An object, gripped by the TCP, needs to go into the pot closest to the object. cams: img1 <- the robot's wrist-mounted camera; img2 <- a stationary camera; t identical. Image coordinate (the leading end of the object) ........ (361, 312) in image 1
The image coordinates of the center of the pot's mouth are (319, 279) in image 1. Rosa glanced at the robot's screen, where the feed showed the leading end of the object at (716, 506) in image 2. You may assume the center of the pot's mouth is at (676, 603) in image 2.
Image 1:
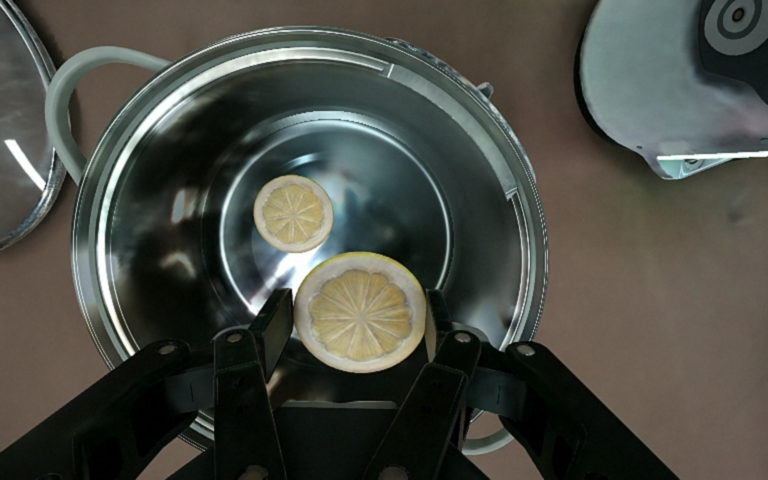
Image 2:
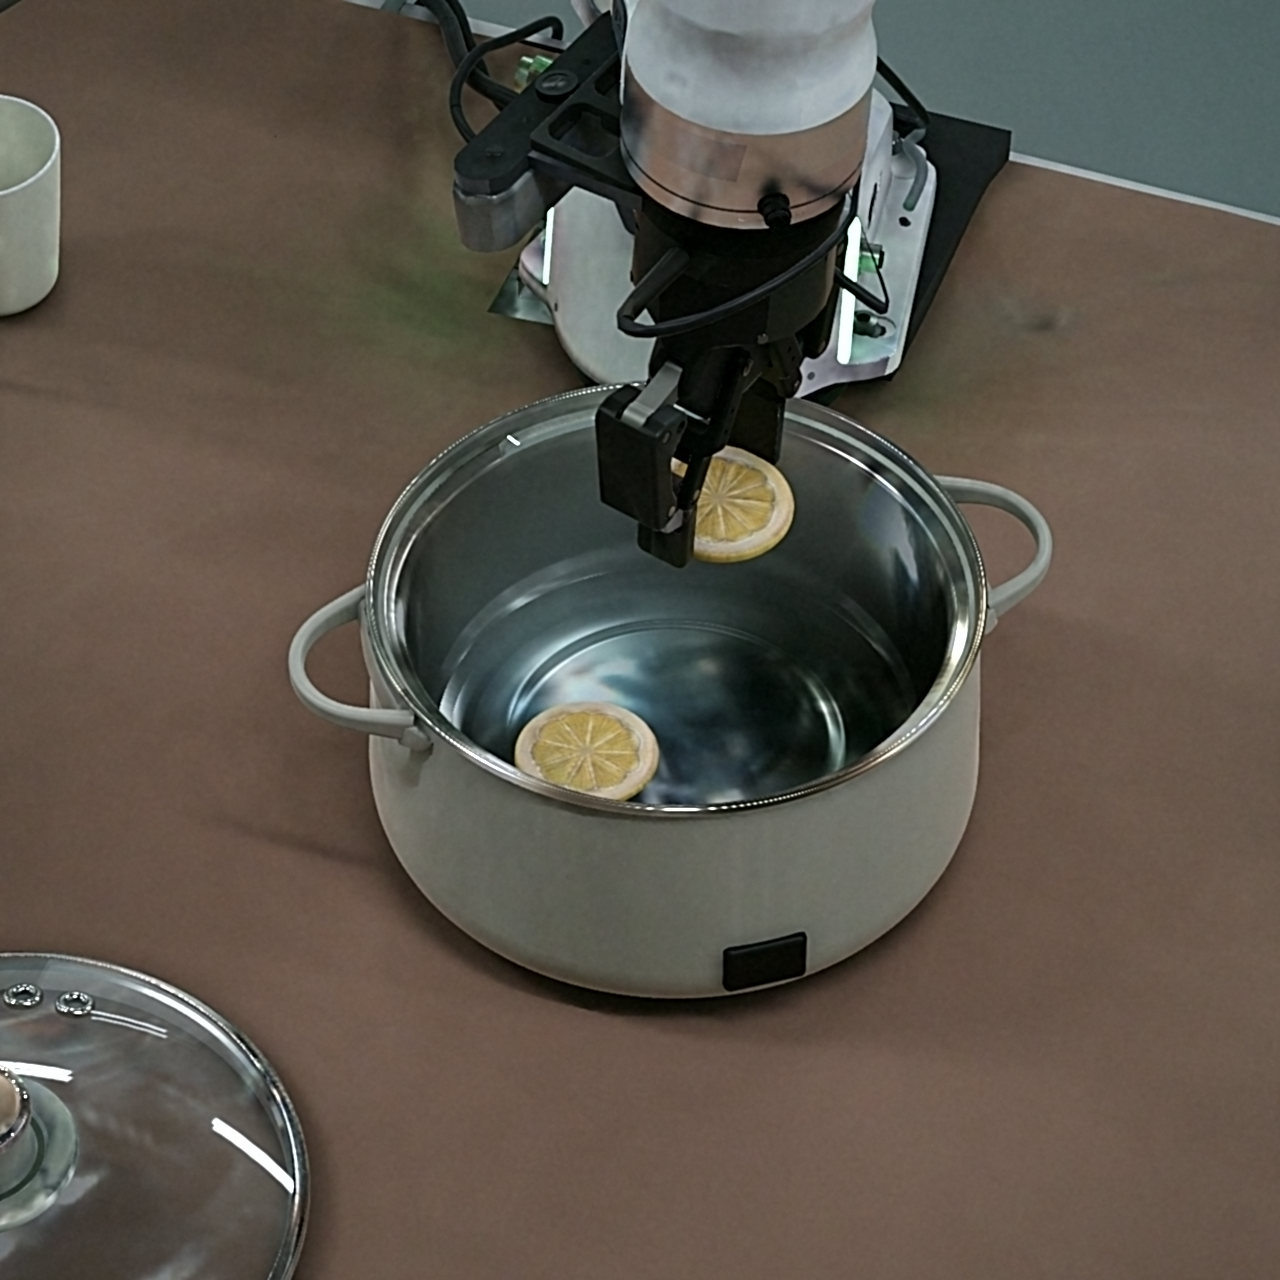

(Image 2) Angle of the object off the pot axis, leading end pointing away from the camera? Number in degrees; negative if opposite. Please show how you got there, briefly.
Leading end at (716, 506)
10 mm back along its center line: (718, 489)
If it were straight, that would be at (716, 488)
The difference has a component of 1.3 px nearer to the camera
At about 1.73 px/mm, that's 1.3 / 1.73 = 0.8 mm
Its tail end leans asin(0.8 / 10) = 5° that way, so its leading end points further from the camera
So: 5
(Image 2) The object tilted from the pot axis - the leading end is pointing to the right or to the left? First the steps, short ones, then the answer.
Leading end at (716, 506)
10 mm back along its center line: (718, 489)
If it were straight, that would be at (716, 488)
The difference has a component of 1.6 px to the right
At about 2.55 px/mm, that's 1.6 / 2.55 = 0.6 mm
Its tail end leans asin(0.6 / 10) = 3° that way, so its leading end points to the left
So: Left
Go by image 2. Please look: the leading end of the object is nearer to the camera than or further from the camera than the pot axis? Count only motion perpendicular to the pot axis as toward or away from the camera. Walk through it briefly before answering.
Image 2: leading end at (716, 506), pot at (676, 603)
Image 1: leading end at (361, 312), pot at (319, 279)
Let g be the gap along the axis, d the offset away from image 2's camera, and s the offset to the right in image 2
s ≈ 15.1 mm
In image 2 it looks 38.4 mm out along the axis: 0.72 g + 0.7 d = 38.4
In image 1 it looks 7.1 mm out along the axis: 0.36 g - 0.76 d + 0.54 s = 7.1
Solving: g = 35.6 mm, d = 18.2 mm
So: Further
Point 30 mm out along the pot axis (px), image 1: (310, 301)
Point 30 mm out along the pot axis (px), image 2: (677, 548)
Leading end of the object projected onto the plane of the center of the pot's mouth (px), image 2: (714, 572)
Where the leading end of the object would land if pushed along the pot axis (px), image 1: (362, 285)
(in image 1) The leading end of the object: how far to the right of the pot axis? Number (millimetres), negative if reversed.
23.8
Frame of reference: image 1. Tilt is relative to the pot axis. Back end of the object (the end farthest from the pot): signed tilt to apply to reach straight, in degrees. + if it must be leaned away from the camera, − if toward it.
-5°
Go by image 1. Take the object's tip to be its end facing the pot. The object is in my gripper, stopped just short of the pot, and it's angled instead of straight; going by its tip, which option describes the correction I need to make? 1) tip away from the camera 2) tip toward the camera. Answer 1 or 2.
1
